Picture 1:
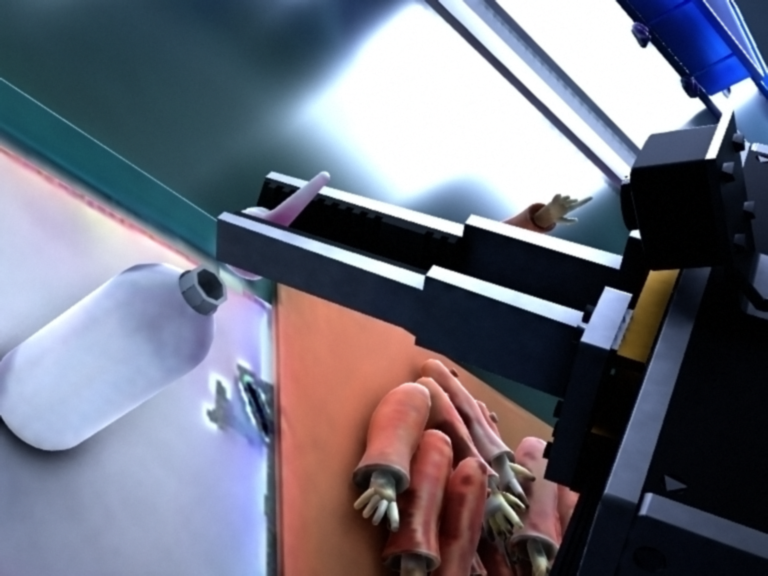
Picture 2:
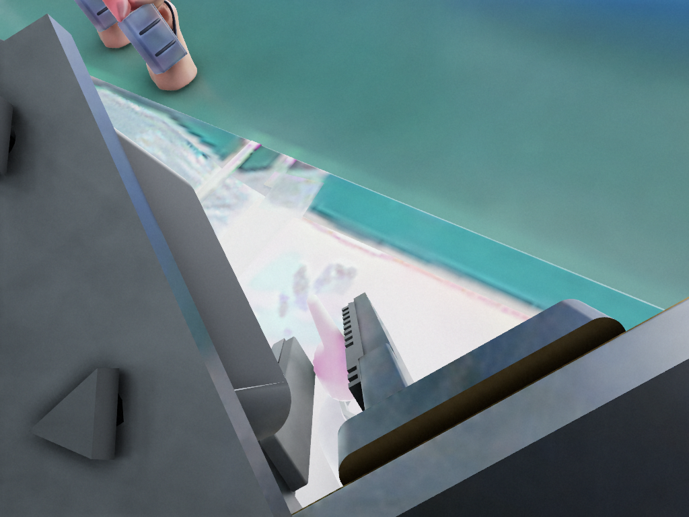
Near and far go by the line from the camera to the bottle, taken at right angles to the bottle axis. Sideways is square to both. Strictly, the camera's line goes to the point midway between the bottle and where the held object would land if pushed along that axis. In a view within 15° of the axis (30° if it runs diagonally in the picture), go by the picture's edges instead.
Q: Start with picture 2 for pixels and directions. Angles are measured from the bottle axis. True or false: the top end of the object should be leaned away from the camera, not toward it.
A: False

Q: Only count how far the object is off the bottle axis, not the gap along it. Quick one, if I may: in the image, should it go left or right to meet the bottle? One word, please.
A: left

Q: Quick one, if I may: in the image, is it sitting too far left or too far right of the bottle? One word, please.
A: right

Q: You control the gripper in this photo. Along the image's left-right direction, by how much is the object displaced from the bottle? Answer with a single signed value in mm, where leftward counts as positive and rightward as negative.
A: -0.9 mm

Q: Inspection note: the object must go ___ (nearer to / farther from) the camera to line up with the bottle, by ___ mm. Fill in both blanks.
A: Nearer to, 1.6 mm

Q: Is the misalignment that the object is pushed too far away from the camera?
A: Yes
